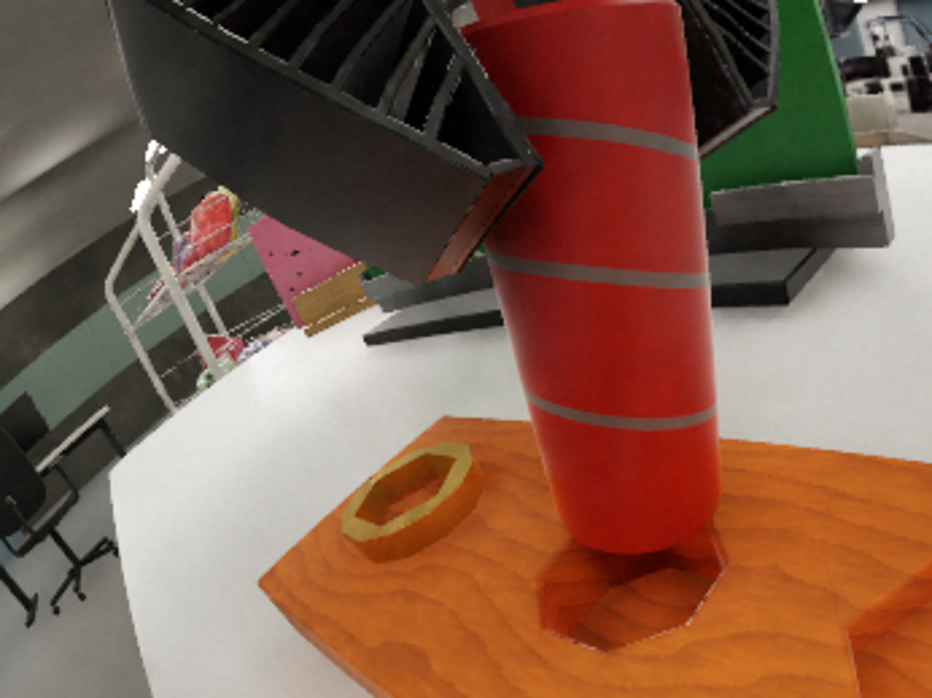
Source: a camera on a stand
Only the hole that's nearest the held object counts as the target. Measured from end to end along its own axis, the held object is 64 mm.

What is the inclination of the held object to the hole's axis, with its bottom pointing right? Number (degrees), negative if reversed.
-8
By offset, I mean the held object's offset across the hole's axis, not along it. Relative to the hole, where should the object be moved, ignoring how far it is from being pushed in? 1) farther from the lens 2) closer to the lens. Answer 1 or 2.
2
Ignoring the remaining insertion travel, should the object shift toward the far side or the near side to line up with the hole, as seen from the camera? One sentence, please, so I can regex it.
It should shift toward the near side.
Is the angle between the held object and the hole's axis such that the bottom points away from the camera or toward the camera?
Away
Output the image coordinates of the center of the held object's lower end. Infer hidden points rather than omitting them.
x=639, y=497
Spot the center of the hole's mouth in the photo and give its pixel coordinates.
x=626, y=568
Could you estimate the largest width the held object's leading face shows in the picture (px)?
164 px
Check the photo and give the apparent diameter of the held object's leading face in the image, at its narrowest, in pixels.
109 px
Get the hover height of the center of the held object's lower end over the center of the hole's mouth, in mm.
4.6 mm
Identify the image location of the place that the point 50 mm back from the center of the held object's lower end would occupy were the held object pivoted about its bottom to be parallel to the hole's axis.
x=506, y=156
